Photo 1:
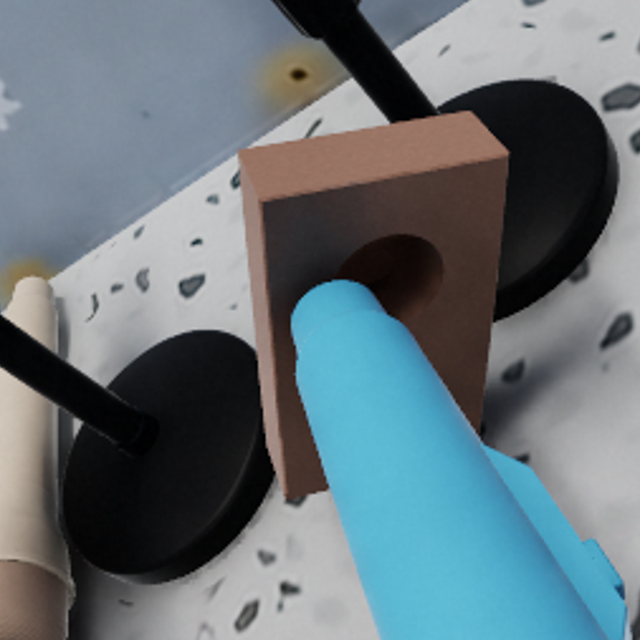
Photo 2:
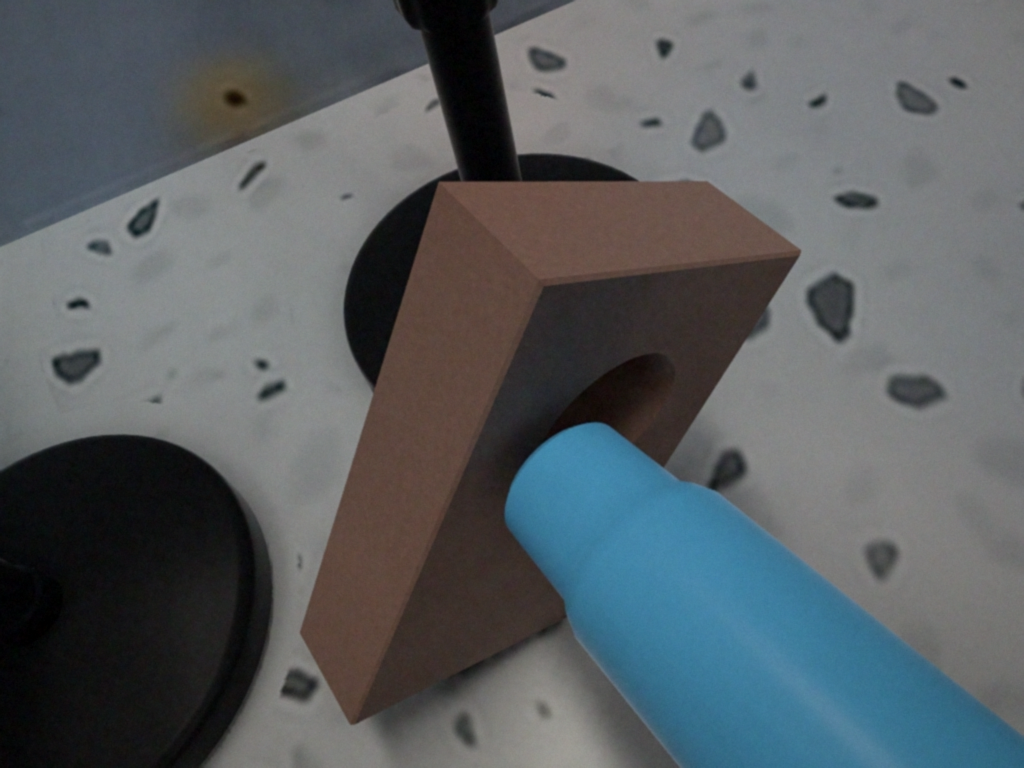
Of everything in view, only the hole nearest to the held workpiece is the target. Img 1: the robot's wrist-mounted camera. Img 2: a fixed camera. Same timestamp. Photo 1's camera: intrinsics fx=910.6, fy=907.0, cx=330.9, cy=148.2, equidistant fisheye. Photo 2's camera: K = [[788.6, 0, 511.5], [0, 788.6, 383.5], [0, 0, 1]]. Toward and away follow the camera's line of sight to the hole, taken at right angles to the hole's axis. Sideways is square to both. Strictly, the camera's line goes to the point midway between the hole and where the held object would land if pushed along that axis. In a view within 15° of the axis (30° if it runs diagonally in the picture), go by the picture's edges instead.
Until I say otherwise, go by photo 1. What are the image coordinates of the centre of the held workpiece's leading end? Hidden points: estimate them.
(334, 316)

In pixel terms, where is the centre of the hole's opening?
(388, 284)

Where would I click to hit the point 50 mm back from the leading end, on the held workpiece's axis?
(392, 439)

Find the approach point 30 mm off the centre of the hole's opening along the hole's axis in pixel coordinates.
(431, 359)

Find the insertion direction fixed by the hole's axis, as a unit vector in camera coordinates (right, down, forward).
[-0.29, -0.47, 0.83]

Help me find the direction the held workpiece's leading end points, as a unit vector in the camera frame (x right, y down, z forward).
[-0.24, -0.35, 0.90]

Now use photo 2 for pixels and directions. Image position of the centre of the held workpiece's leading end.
(557, 476)

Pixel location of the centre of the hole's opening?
(607, 422)

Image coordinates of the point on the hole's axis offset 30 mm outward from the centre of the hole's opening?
(729, 551)

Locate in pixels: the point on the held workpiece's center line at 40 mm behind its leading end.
(749, 666)

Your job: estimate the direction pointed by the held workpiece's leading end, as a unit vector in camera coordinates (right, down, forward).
[-0.58, -0.54, 0.61]

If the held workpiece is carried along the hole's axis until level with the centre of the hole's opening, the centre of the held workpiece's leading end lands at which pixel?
(535, 450)

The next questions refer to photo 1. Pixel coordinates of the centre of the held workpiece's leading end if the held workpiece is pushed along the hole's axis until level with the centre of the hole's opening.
(327, 302)

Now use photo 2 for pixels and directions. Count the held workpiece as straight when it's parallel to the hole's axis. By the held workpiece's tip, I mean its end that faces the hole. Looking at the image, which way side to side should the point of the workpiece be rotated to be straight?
Right

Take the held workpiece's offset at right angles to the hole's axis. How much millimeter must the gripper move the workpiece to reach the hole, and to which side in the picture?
12 mm to the right

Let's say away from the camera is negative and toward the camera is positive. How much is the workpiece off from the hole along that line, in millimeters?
+11 mm

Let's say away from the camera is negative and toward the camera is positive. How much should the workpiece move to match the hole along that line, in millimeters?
-11 mm

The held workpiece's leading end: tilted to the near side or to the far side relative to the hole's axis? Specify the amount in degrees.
far side, 7 degrees

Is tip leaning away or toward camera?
away

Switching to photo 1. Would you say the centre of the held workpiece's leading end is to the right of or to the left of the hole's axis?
left

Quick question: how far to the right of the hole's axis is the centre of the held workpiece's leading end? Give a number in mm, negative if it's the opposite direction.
-16

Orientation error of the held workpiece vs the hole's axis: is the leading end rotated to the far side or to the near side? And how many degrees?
far side, 9 degrees
